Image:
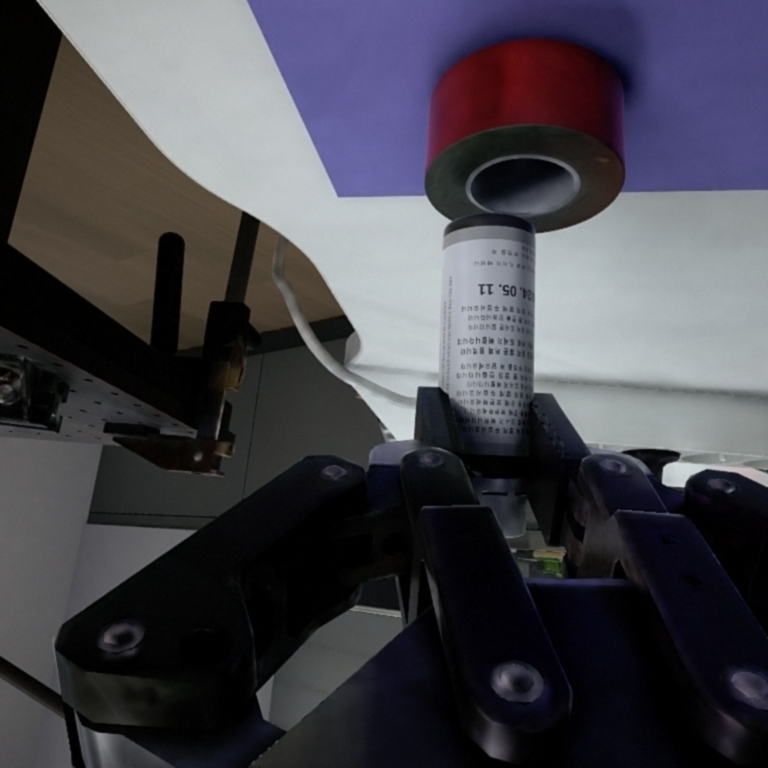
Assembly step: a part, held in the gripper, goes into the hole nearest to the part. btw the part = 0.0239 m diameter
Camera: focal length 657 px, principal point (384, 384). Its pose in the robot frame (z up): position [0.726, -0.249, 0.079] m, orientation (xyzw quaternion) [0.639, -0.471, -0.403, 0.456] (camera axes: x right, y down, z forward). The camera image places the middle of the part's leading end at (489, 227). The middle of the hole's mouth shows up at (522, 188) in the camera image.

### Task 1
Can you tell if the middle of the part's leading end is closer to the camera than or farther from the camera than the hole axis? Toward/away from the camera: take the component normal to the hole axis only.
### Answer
Closer
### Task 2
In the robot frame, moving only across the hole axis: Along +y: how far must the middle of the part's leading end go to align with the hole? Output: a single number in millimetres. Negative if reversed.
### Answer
-8
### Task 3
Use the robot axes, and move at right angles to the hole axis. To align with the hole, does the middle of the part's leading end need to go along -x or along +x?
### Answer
+x
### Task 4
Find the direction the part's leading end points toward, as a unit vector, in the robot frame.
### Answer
[0.14, 0.08, -0.99]
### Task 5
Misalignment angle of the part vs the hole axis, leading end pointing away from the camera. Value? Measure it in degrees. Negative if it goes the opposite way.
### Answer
-9
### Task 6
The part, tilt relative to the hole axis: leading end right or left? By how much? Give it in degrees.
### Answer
1° left
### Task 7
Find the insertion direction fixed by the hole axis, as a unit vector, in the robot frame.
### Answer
[0.00, 0.00, -1.00]
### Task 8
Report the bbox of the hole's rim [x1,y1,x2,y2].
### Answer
[471, 158, 574, 214]
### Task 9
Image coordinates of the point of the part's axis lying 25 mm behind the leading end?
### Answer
(486, 321)
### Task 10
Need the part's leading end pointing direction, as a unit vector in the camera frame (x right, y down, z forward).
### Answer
[0.04, -0.99, 0.11]
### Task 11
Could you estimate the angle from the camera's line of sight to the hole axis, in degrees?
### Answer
58
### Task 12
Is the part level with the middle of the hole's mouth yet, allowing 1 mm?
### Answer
No
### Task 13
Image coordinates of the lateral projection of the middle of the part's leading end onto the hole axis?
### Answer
(520, 230)
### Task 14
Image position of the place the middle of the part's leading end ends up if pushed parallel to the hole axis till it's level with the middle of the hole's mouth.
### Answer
(491, 185)
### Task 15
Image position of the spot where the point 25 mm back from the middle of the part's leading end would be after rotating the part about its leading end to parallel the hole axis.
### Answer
(484, 317)
